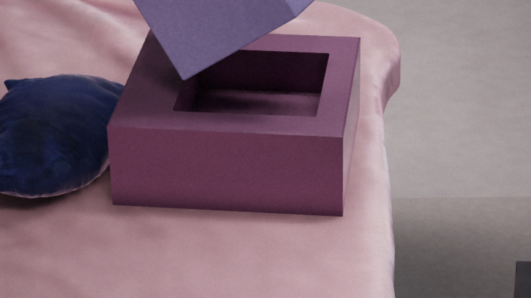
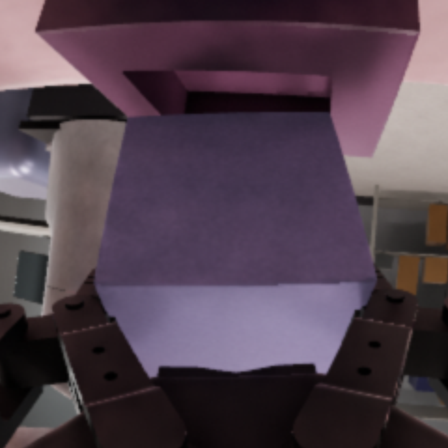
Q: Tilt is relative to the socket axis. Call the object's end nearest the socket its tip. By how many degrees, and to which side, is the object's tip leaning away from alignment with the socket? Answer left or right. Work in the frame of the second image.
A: 6 degrees, left
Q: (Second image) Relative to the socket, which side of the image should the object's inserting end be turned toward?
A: Right
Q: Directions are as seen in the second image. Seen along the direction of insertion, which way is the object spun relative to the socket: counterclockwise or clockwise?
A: It's spun clockwise.
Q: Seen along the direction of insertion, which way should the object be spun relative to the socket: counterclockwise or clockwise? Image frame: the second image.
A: It should be spun counterclockwise.
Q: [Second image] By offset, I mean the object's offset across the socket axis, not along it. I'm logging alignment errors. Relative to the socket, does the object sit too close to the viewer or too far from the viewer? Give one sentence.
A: It sits too far from the viewer.
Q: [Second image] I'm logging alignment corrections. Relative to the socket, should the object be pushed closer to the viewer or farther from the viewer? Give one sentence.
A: It should be pushed closer to the viewer.
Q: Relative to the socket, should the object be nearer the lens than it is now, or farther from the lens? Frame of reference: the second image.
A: Nearer
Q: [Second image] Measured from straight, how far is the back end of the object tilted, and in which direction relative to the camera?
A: 35°, toward the camera
